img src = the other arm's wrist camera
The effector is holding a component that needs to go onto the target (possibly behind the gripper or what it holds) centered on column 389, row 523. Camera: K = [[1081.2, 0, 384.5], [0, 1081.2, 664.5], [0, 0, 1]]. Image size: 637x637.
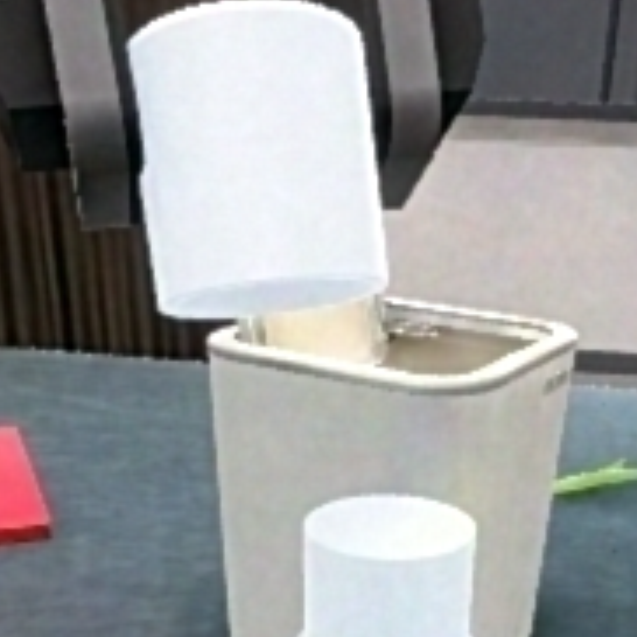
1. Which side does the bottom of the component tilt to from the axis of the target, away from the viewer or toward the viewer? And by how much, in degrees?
19° toward
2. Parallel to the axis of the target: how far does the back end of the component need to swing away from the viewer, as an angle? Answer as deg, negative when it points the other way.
-19
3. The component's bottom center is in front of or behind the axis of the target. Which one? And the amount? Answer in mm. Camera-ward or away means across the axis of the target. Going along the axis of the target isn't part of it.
3.0 mm in front
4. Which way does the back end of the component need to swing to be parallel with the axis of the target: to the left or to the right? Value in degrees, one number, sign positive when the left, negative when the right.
-8
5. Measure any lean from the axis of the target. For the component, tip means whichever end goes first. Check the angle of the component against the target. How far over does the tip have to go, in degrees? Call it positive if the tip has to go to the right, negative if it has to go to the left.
-8°
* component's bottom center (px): (274, 299)
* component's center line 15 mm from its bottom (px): (254, 143)
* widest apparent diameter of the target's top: 173 px
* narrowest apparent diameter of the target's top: 65 px
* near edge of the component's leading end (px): (262, 281)
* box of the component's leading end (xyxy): [159, 276, 388, 319]
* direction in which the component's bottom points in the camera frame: [0.12, 0.97, 0.19]
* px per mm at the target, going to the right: 8.5
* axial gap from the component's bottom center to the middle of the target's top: 25.7 mm
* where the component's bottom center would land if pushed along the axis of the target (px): (279, 531)
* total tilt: 20°
